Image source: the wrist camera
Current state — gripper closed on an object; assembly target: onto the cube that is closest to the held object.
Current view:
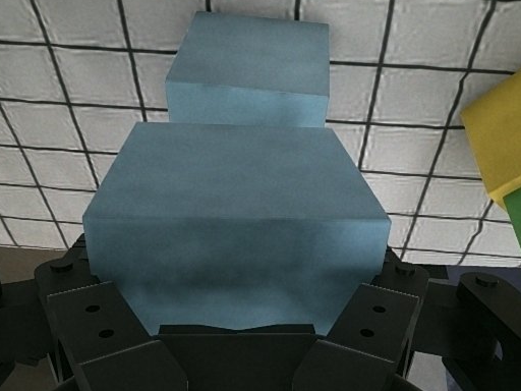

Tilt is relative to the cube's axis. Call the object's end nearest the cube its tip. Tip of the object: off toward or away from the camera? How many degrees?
Away, 19°

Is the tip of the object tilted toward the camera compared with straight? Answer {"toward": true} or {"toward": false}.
{"toward": false}

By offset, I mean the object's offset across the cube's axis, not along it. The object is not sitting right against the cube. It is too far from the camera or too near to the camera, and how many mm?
Too near to the camera, by 10.9 mm.

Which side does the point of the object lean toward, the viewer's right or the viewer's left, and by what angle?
The viewer's left, 6°

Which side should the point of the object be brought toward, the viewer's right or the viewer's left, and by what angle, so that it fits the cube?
The viewer's right, 6°
